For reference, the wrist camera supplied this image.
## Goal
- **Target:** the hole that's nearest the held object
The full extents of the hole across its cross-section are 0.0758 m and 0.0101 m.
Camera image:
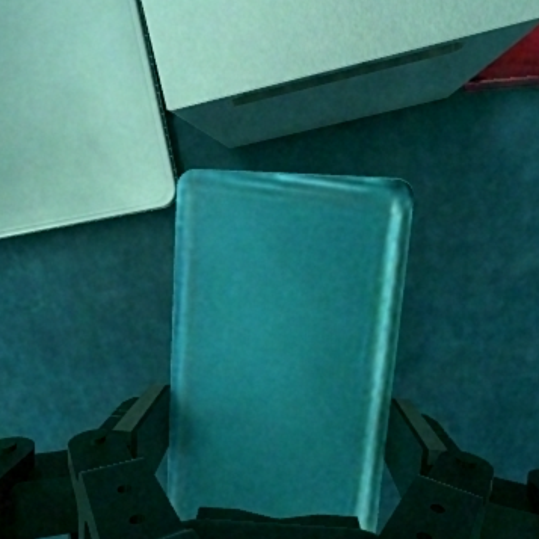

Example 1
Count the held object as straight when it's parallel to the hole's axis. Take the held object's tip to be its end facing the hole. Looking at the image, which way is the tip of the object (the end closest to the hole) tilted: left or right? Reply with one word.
right
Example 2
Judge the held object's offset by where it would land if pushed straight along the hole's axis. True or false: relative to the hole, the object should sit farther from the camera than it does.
True
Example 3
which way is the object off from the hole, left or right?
left
